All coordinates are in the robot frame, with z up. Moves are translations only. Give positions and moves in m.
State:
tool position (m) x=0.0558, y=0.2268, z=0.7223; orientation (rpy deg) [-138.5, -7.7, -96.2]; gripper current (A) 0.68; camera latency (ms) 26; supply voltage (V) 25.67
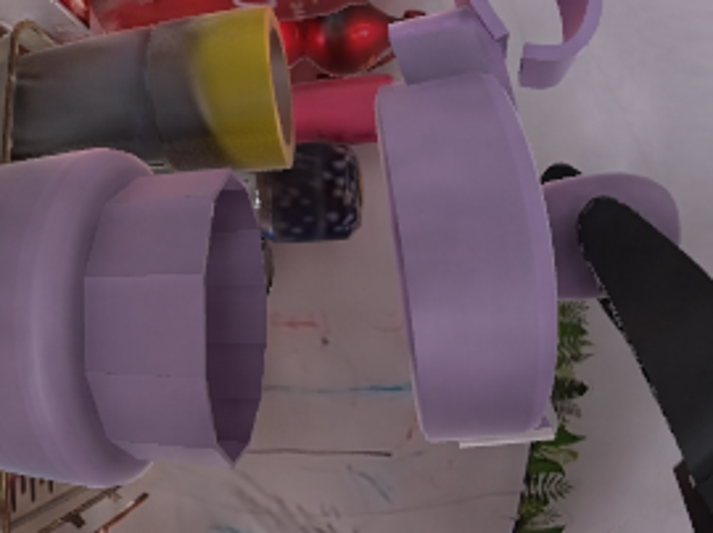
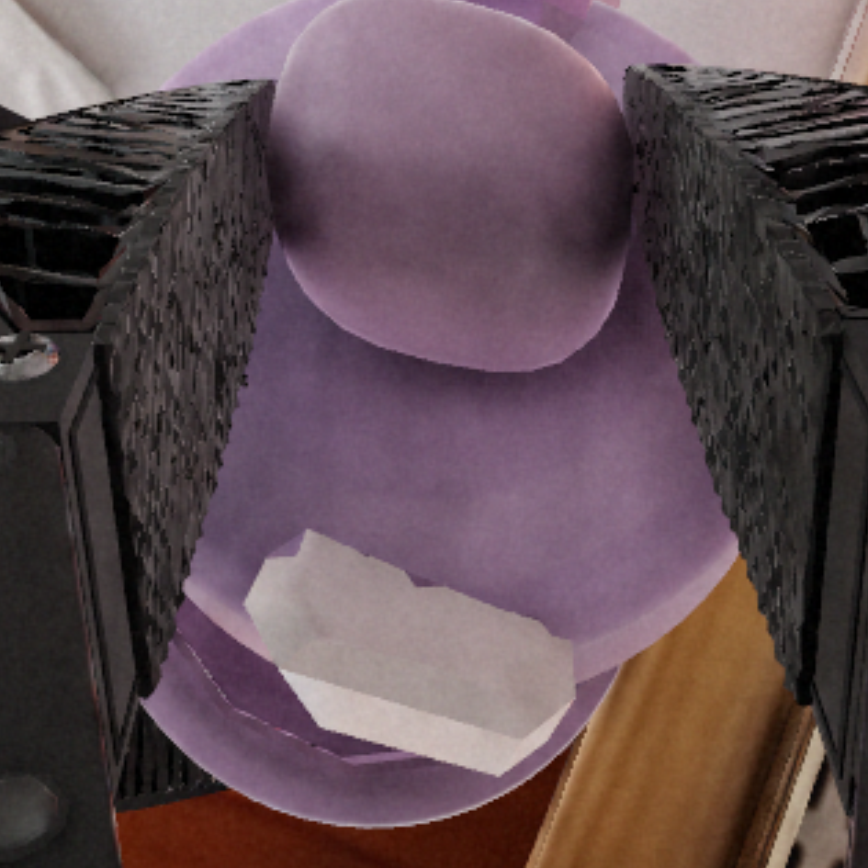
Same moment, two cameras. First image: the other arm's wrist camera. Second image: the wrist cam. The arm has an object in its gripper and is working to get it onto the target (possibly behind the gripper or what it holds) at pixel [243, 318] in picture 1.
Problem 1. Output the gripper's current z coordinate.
0.7223

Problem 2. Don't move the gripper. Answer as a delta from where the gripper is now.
x=0.0000, y=0.0000, z=0.0000
